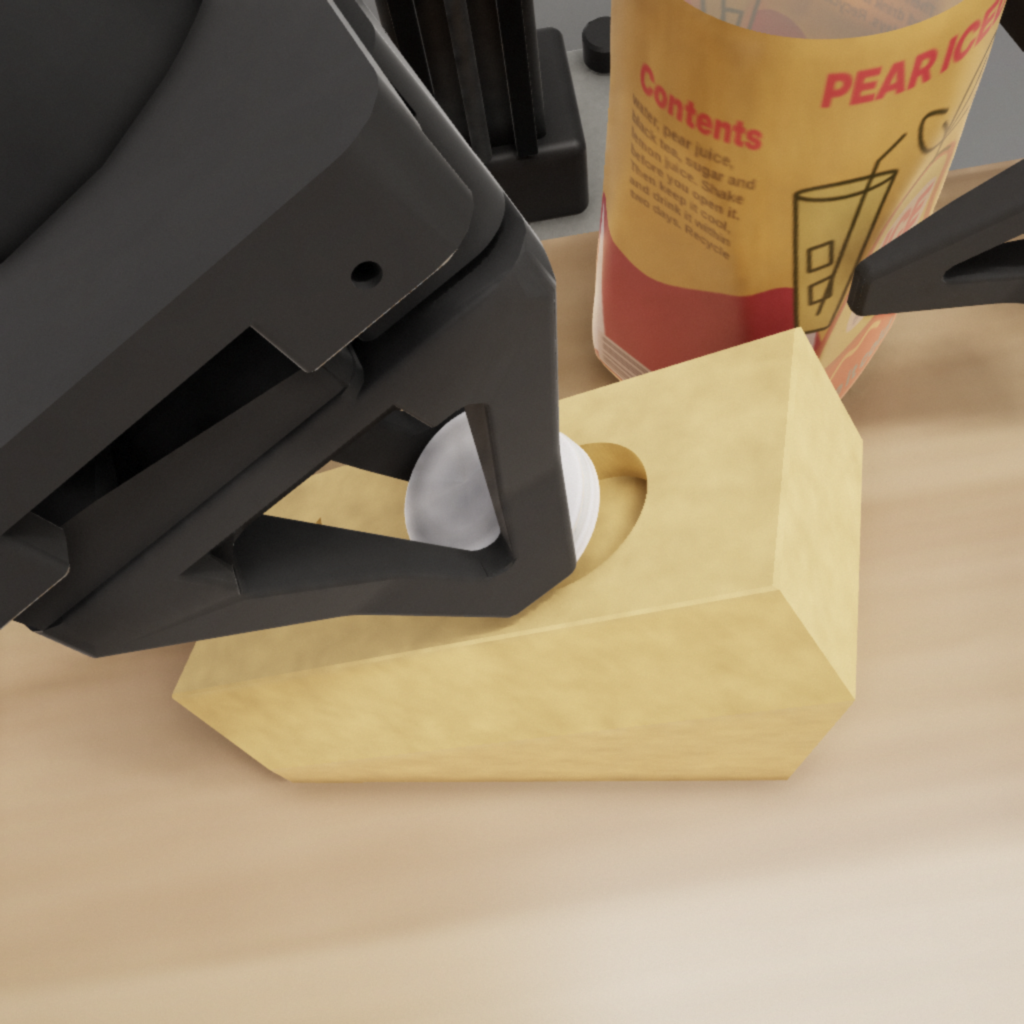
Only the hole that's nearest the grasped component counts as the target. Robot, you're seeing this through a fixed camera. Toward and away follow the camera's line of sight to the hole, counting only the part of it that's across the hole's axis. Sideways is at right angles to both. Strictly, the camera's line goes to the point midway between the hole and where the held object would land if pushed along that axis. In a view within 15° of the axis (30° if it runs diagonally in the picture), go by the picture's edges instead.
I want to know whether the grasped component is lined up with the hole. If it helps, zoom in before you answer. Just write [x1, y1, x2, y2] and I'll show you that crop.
[350, 300, 770, 720]
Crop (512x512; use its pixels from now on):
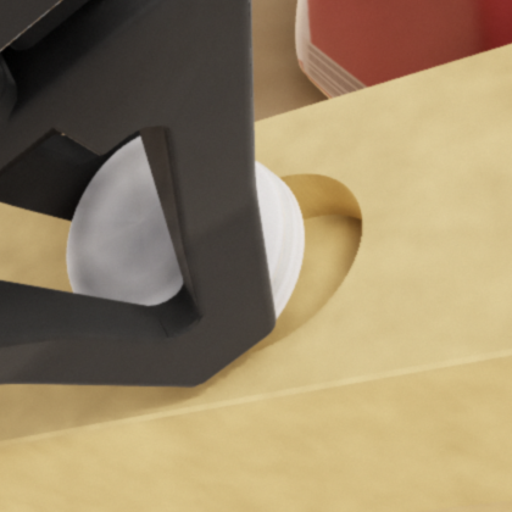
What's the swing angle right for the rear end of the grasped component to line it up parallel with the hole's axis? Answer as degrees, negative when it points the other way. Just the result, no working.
14
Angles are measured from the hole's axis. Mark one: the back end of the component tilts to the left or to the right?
left
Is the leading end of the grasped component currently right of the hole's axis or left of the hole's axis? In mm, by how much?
4.6 mm left
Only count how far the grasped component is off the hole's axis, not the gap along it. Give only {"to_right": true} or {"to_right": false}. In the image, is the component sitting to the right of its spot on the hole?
{"to_right": false}
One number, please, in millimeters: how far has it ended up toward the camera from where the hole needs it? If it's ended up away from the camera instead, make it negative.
+3.3 mm
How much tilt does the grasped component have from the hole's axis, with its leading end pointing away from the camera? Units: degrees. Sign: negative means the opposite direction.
12
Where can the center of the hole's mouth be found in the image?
(257, 263)
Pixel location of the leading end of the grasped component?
(215, 264)
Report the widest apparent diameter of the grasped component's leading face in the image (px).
215
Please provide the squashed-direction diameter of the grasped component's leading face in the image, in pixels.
155
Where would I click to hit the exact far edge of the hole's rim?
(213, 212)
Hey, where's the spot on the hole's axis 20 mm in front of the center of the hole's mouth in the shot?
(182, 172)
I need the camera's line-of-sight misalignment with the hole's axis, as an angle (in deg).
53
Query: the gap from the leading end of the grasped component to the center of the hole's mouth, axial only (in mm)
7.1
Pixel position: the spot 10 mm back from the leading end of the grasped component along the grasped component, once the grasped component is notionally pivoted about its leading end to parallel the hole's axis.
(176, 218)
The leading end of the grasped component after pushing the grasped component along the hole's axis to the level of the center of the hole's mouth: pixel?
(241, 294)
